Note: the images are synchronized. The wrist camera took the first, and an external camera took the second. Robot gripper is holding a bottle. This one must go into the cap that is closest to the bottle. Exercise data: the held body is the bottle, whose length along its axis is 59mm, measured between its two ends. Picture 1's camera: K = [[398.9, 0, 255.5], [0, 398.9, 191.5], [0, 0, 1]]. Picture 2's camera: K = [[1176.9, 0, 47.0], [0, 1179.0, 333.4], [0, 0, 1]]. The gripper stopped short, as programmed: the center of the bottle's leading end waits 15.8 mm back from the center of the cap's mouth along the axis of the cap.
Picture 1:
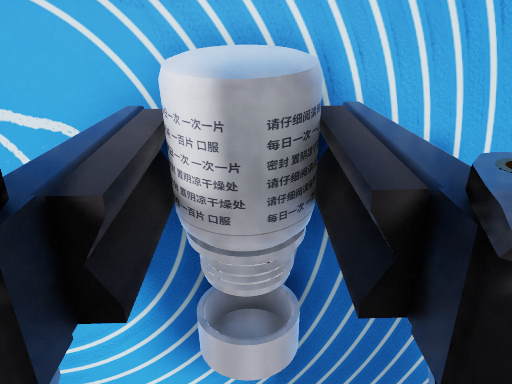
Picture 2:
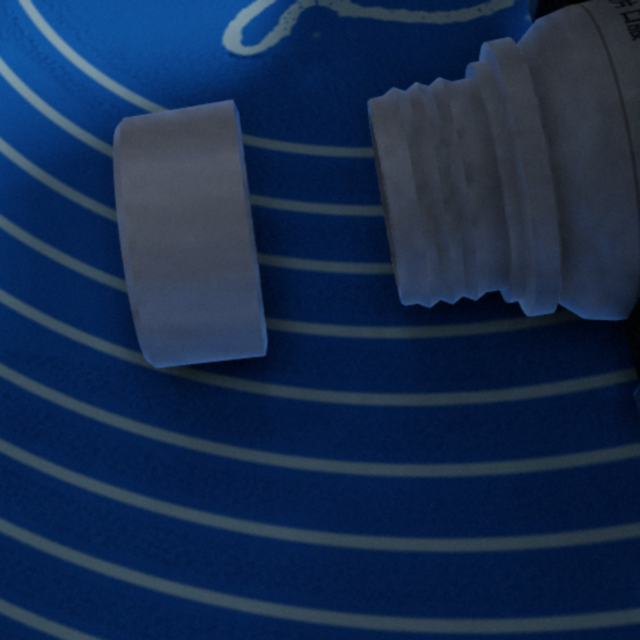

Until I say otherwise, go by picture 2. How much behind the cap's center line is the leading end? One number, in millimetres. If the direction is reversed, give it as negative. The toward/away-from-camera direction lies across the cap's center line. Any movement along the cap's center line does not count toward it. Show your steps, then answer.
Picture 2: leading end at (384, 203), cap at (252, 228)
Picture 1: leading end at (247, 266), cap at (248, 305)
Let g be the gap along the axis, d the offset away from picture 2's camera, and s the offset downward in picture 2
s ≈ -0.8 mm
In picture 2 it looks 15.8 mm out along the axis: 1.0 g = 15.8
In picture 1 it looks 10.9 mm out along the axis: 0.77 g + 0.56 d + 0.32 s = 10.9
Solving: g = 15.8 mm, d = -1.8 mm
Answer: -1.8

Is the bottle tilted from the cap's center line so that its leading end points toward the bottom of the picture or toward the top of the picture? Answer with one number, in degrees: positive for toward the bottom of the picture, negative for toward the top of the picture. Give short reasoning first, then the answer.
Leading end at (384, 203)
20 mm back along its center line: (561, 170)
If it were straight, that would be at (560, 178)
The difference has a component of 8.2 px toward the top of the picture
At about 8.64 px/mm, that's 8.2 / 8.64 = 0.9 mm
Its back end leans asin(0.9 / 20) = 3° that way, so its leading end points toward the bottom of the picture
Answer: +3

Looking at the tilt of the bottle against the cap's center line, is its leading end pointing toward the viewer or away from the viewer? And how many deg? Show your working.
Leading end at (384, 203)
20 mm back along its center line: (561, 170)
If it were straight, that would be at (560, 178)
The difference has a component of 3.3 px toward the viewer
At about 2.2 px/mm, that's 3.3 / 2.2 = 1.5 mm
Its back end leans asin(1.5 / 20) = 4° that way, so its leading end points away from the viewer
Answer: 4° away

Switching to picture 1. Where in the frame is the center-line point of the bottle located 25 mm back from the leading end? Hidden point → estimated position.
(245, 191)

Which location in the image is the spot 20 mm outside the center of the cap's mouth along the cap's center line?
(246, 250)

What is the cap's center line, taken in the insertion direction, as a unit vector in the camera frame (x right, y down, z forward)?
[0.01, 0.91, 0.41]

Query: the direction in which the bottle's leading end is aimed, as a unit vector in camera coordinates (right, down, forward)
[0.02, 0.87, 0.49]

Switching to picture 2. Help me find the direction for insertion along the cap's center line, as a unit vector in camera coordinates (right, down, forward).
[-0.97, 0.12, 0.19]

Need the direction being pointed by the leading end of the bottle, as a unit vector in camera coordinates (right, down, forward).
[-0.95, 0.16, 0.26]

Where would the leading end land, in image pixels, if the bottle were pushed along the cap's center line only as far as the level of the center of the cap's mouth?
(251, 221)

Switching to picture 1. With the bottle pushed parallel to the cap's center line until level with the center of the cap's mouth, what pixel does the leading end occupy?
(248, 309)

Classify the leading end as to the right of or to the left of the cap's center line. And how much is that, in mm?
0.1 mm right

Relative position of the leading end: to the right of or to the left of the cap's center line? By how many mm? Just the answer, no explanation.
0.1 mm right
